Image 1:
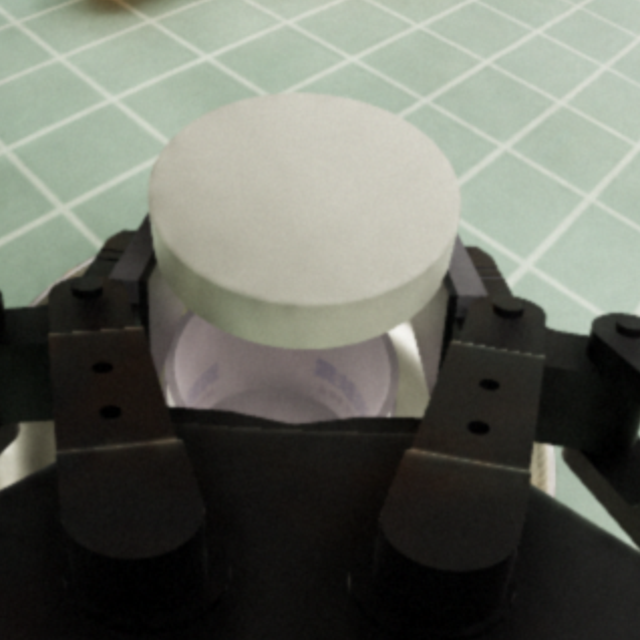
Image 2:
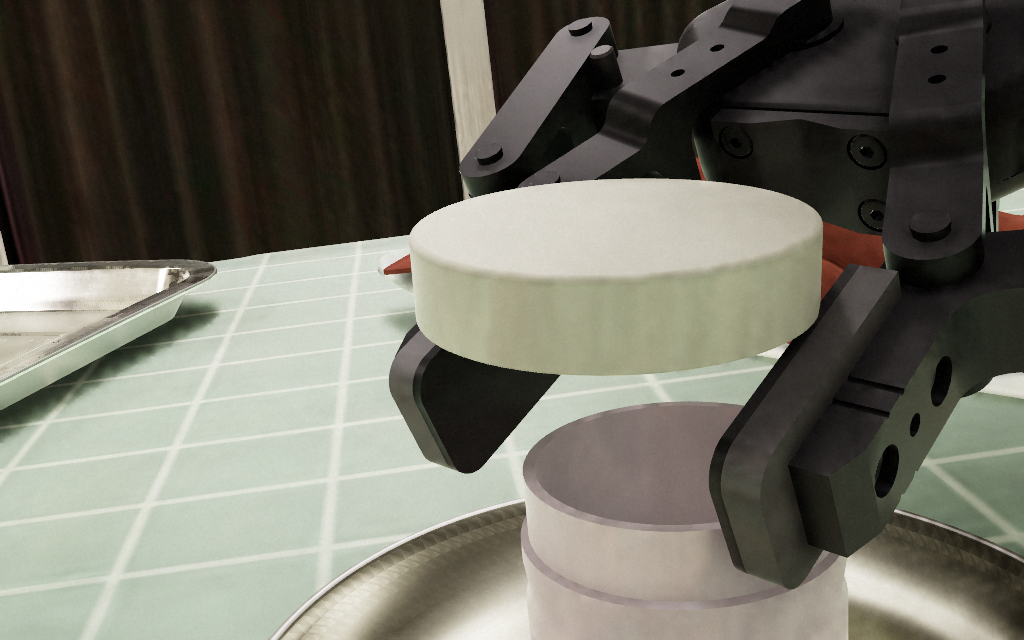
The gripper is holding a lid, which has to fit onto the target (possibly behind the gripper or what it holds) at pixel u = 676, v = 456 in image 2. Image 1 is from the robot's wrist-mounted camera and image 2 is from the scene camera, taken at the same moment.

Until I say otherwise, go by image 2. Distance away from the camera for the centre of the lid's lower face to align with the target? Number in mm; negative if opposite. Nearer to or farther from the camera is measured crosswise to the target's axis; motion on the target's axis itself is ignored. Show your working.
Image 2: lower end at (614, 303), target at (676, 456)
Image 1: lower end at (303, 229), target at (283, 361)
Let g be the gap along the axis, d the offset away from image 2's camera, and s the offset to the right in image 2
s ≈ -7.1 mm
In image 2 it looks 20.5 mm out along the axis: 0.91 g + 0.41 d + 0.01 s = 20.5
In image 1 it looks 23.6 mm out along the axis: 0.58 g - 0.62 d - 0.52 s = 23.6
Solving: g = 26.1 mm, d = -7.7 mm
Answer: 7.7
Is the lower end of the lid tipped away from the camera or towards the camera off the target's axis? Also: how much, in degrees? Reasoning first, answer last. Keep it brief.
If it were straight, the lid would be seen about 74° from end-on
It's seen about 72° from end-on
Its top leans 74 - 72 = 2° towards the camera, so its lower end points away from the camera
Answer: 2 deg away
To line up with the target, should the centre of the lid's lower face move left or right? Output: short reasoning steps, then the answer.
Lower end at (614, 303), target at (676, 456)
Gap along the axis ≈ 26.0 mm
Pushed straight on, it lands at (628, 481)
Its miss has a component of 49.9 px left
Scale that way ≈ 7.06 px/mm
Offset = 49.9 / 7.06 = 7.1 mm
Answer: Right
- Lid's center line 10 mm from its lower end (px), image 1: (305, 187)
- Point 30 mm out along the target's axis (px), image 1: (296, 256)
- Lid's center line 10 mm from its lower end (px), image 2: (612, 229)
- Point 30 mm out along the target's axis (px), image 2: (663, 256)
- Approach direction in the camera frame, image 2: [0.10, 0.95, 0.28]
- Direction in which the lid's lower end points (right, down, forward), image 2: [0.06, 0.95, 0.32]
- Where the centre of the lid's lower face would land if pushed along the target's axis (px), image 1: (291, 320)
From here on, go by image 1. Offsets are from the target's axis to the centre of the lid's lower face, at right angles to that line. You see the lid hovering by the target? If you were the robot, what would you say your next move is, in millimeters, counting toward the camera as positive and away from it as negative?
+10.4 mm
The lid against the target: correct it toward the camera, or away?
toward the camera
